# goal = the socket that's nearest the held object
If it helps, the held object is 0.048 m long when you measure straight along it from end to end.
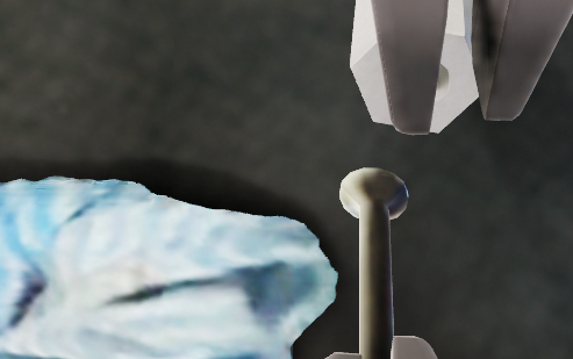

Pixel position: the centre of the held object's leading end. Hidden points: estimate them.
(374, 190)
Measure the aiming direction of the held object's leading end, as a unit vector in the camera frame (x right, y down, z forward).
[0.02, -0.47, 0.88]
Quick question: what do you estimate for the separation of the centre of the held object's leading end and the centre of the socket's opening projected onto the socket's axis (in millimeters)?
28 mm
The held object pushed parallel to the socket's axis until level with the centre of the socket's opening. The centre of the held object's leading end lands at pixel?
(381, 63)
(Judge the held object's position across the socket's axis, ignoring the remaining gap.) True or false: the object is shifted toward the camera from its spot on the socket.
True
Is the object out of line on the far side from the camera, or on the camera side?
On the camera side, 3 mm.
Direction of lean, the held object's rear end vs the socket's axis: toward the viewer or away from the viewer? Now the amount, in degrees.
toward, 1°
